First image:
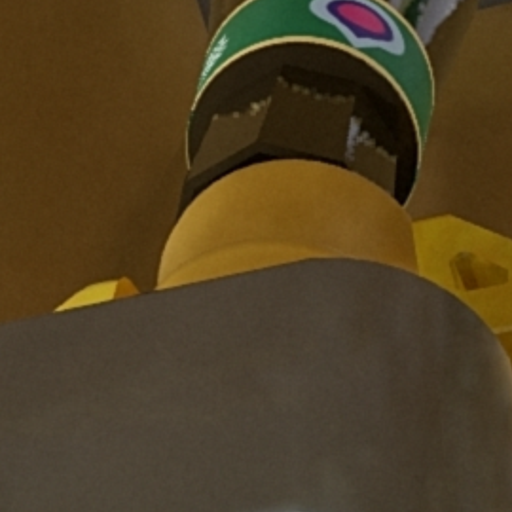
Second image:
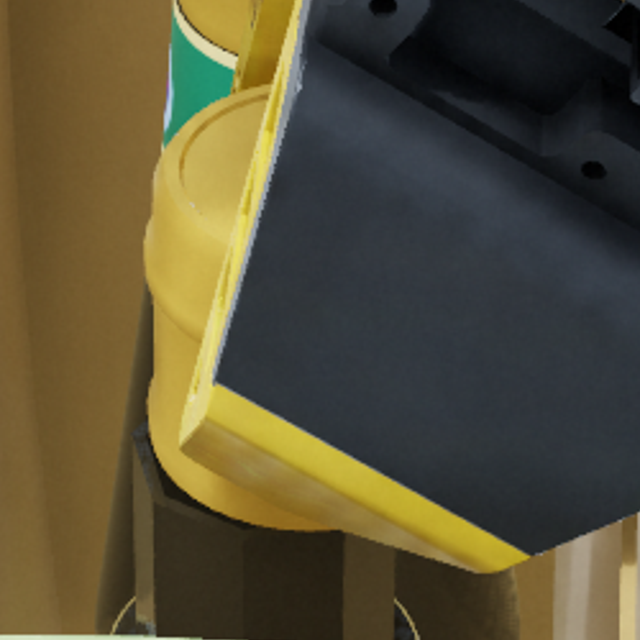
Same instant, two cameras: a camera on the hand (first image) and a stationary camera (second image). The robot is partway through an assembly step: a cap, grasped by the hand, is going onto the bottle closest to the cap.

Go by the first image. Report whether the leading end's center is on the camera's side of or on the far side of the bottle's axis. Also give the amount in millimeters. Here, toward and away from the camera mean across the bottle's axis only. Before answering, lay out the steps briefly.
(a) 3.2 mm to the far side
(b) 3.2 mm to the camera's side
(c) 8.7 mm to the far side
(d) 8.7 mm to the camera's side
The first image: leading end at x=297, y=285, bottle at x=277, y=247
The second image: leading end at x=309, y=423, bottle at x=265, y=448
Let g be the gap along the axis, d the offset away from the first image's camera, and s the offset to the right in the first image
s ≈ 3.5 mm
In the first image it looks 3.8 mm out along the axis: 0.45 g + 0.89 d - 0.02 s = 3.8
In the second image it looks 2.5 mm out along the axis: 0.74 g - 0.36 d + 0.56 s = 2.5
Solving: g = 2.3 mm, d = 3.2 mm
Final answer: a

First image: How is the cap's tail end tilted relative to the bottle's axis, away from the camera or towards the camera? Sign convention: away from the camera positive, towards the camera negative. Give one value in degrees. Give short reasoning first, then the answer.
Leading end at x=297, y=285
10 mm back along its center line: x=290, y=326
If it were straight, that would be at x=289, y=326
The difference has a component of 0.1 px away from the camera
At about 7.63 px/mm, that's 0.1 / 7.63 = 0.0 mm
Its tail end leans asin(0.0 / 10) = 0° that way
Final answer: 0
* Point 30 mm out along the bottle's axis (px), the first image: x=243, y=376
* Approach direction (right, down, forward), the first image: [0.13, -0.29, 0.95]
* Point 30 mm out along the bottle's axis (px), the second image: x=263, y=227
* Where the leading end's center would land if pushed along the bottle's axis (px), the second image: x=309, y=440
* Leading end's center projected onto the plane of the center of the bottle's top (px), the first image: x=299, y=277

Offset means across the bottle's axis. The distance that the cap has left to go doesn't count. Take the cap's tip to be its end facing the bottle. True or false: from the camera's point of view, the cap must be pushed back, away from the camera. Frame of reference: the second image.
False

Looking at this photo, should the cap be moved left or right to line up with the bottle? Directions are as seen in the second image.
It should be moved left.
